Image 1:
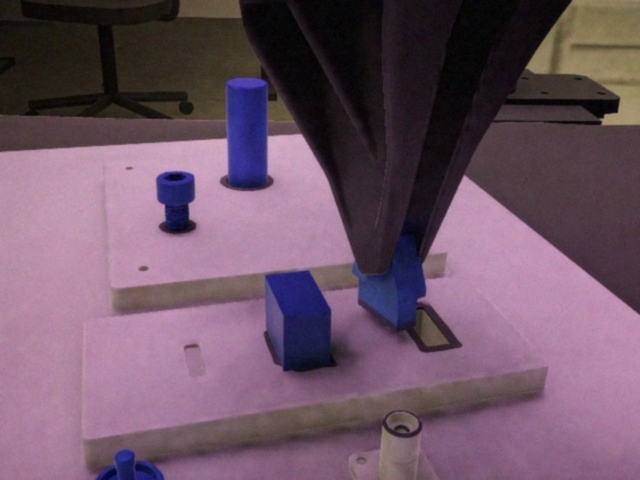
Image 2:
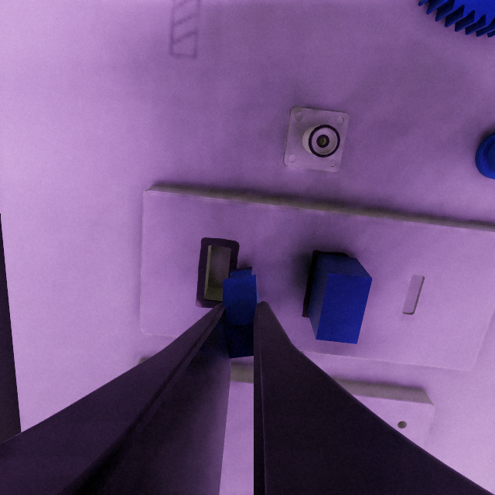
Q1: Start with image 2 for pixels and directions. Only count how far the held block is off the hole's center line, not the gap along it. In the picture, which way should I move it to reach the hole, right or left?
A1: left
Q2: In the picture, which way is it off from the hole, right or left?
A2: right
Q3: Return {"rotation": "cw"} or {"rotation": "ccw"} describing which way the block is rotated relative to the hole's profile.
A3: {"rotation": "ccw"}
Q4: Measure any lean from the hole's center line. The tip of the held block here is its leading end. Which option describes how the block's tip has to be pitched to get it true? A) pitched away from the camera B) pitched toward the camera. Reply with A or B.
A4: A
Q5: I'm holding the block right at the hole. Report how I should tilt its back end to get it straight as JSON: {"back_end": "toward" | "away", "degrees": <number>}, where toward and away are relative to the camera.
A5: {"back_end": "toward", "degrees": 2}
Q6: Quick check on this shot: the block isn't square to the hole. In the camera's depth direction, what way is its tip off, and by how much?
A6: Toward the camera, 2°
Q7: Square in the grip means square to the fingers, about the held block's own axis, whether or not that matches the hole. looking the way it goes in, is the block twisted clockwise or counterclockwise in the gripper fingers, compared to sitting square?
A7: counterclockwise
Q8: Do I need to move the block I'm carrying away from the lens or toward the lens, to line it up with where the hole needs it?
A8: I need to move it toward the lens.
